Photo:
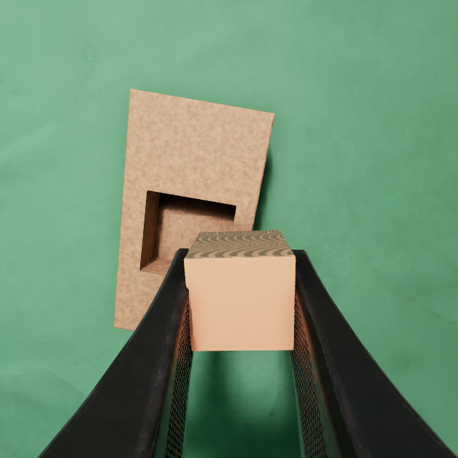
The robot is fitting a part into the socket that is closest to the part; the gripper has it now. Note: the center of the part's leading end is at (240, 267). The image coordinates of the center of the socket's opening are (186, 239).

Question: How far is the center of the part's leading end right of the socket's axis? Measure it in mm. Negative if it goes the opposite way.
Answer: 23.7
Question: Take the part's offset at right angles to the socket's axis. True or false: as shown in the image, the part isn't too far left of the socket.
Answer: True
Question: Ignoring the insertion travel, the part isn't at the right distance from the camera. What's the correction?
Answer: Bring it closer to the camera.
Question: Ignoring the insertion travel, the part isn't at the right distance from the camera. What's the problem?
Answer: It's too far from the camera.
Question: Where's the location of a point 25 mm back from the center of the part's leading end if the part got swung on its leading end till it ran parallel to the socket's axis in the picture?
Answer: (239, 298)
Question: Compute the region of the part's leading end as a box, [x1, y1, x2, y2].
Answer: [198, 229, 279, 301]
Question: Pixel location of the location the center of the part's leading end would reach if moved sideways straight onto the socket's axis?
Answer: (184, 242)
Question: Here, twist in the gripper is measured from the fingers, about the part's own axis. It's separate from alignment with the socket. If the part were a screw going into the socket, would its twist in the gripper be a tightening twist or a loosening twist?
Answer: It would be a loosening twist of 2 degrees.
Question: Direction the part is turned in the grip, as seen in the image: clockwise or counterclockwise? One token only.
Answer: counterclockwise
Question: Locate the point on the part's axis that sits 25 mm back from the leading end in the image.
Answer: (240, 298)
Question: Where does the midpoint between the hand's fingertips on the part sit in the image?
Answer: (240, 266)
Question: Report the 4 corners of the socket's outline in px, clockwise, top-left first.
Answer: (146, 190), (236, 205), (222, 285), (139, 271)
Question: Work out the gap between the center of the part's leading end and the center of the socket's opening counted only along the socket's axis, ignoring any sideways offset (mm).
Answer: 3.6 mm
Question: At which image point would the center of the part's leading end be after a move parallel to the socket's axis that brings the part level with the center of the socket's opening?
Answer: (240, 263)
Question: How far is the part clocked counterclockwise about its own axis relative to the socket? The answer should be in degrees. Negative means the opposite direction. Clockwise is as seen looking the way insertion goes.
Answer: 12
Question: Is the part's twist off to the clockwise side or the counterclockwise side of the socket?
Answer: counterclockwise
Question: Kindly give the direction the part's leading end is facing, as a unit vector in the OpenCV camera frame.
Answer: [0.04, -0.24, 0.97]
